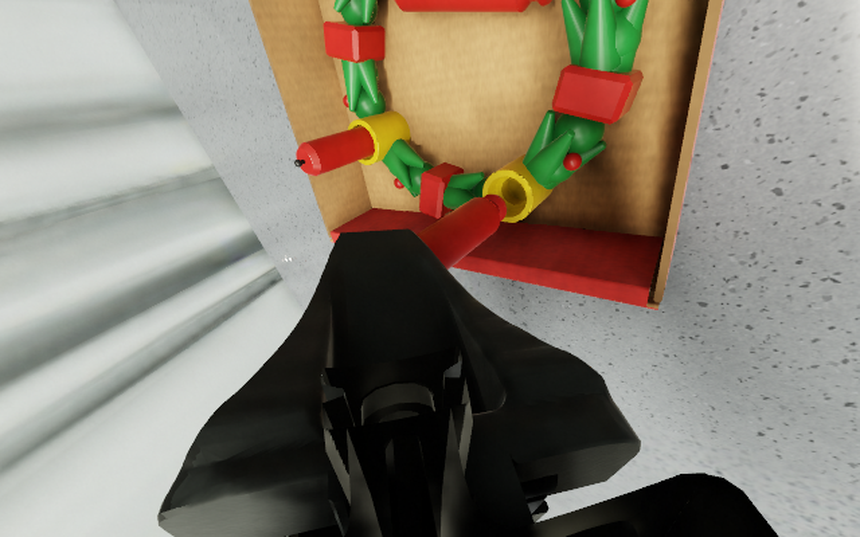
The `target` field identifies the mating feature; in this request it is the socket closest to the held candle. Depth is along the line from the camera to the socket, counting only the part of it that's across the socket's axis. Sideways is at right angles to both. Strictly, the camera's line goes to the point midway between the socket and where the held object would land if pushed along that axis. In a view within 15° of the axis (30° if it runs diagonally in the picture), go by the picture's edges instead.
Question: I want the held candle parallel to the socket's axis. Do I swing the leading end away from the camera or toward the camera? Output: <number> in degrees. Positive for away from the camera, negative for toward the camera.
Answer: 3
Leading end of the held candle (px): (495, 206)
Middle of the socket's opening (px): (506, 197)
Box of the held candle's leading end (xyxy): [482, 192, 508, 220]
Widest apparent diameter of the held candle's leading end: 29 px
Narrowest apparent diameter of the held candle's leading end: 24 px
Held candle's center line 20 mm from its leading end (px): (468, 226)
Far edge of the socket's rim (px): (492, 208)
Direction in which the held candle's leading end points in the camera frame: [0.63, -0.48, 0.61]
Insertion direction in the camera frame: [0.59, -0.48, 0.65]
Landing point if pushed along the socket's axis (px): (507, 197)
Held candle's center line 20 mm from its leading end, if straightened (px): (470, 225)
